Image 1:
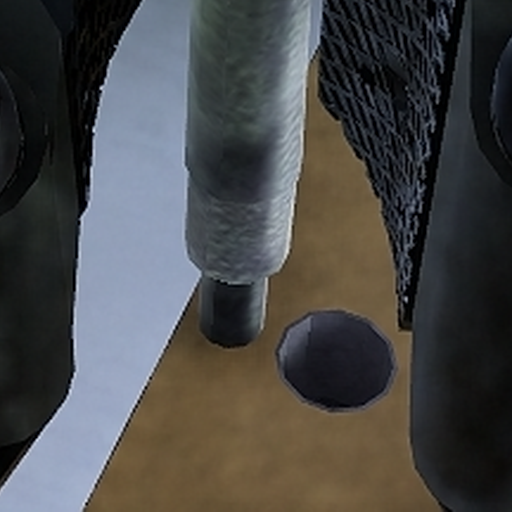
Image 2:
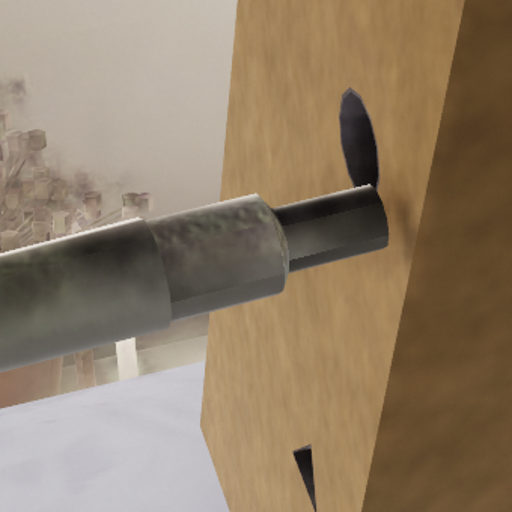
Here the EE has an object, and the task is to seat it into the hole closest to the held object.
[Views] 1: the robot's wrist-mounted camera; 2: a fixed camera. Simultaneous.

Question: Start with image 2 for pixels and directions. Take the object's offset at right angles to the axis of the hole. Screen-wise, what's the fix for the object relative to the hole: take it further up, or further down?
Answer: Take it further up on the screen.
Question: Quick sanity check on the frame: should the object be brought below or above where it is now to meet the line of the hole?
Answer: Above
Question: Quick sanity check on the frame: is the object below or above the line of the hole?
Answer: Below
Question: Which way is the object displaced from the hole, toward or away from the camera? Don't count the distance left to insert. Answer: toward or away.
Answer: toward
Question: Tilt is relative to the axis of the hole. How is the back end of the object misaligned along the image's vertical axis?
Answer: Tilted down
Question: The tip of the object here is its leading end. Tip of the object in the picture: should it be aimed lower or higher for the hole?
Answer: lower
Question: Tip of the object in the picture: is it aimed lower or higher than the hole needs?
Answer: higher
